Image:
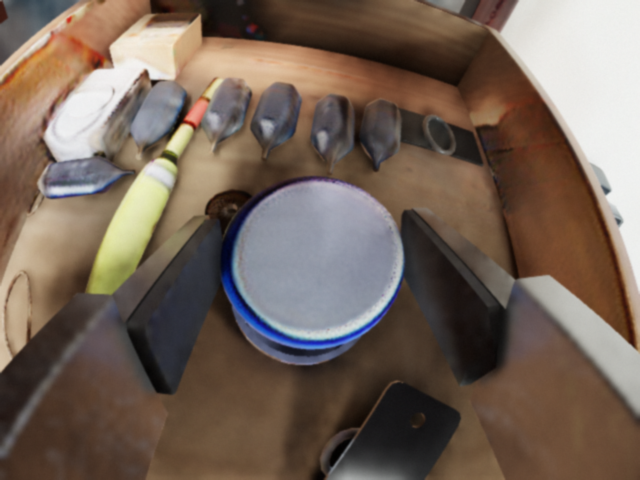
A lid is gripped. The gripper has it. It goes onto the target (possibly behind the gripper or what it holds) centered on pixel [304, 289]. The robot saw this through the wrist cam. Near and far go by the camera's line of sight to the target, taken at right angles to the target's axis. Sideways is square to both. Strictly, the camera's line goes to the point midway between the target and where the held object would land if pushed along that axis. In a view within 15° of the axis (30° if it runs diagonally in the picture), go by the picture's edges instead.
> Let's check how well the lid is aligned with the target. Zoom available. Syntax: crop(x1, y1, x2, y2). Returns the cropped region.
crop(140, 150, 430, 440)
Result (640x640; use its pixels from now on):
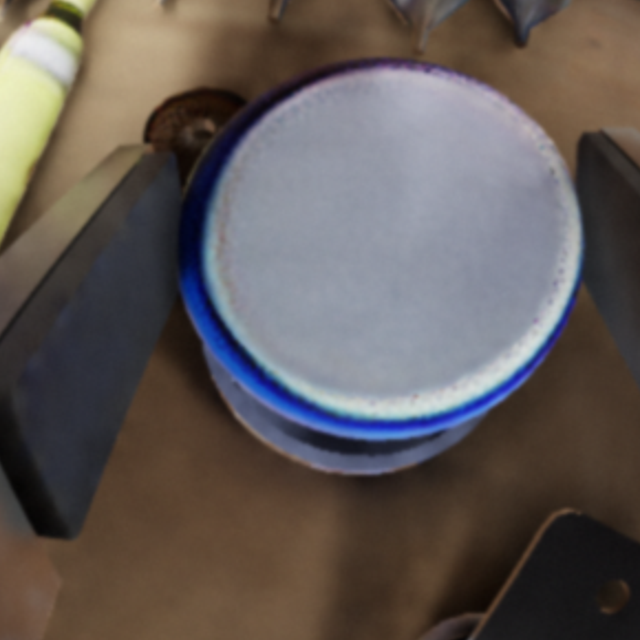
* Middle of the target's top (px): (362, 307)
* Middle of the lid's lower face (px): (380, 241)
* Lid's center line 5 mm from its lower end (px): (379, 222)
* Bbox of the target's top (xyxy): [197, 166, 518, 472]
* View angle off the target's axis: 21°
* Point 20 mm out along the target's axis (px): (387, 249)
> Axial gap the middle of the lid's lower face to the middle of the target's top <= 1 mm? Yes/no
No
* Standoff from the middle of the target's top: 16.3 mm
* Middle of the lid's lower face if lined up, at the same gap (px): (382, 262)
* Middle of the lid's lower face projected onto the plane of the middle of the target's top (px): (360, 289)
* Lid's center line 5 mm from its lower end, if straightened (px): (387, 222)
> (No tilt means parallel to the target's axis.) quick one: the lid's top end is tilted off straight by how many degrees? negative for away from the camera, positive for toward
+4°
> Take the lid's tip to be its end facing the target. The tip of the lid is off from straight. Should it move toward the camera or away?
toward
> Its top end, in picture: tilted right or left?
left
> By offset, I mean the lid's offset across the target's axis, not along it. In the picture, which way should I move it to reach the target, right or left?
right
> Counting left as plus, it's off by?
1.2 mm
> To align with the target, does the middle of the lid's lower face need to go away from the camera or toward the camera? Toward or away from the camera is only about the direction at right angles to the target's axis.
Toward
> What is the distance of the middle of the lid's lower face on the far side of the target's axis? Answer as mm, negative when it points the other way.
+2.4
